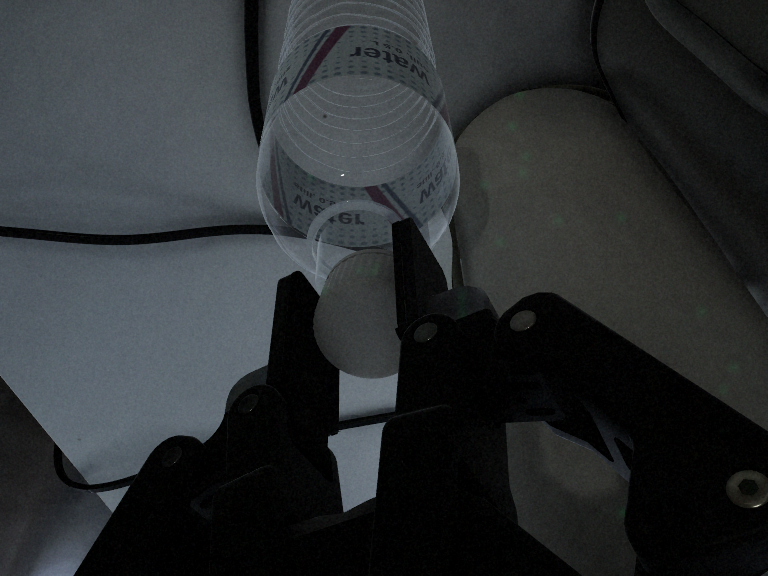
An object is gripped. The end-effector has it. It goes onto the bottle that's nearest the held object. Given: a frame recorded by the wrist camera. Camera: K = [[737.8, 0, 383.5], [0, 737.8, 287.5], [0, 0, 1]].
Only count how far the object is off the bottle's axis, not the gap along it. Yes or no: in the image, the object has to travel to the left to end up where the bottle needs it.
Yes
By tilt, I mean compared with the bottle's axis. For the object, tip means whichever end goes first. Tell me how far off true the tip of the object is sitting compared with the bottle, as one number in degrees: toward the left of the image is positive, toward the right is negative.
-7°
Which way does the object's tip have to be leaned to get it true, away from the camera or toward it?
Toward
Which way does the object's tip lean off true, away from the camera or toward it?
Away
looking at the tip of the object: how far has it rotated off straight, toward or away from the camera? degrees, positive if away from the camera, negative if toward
+16°
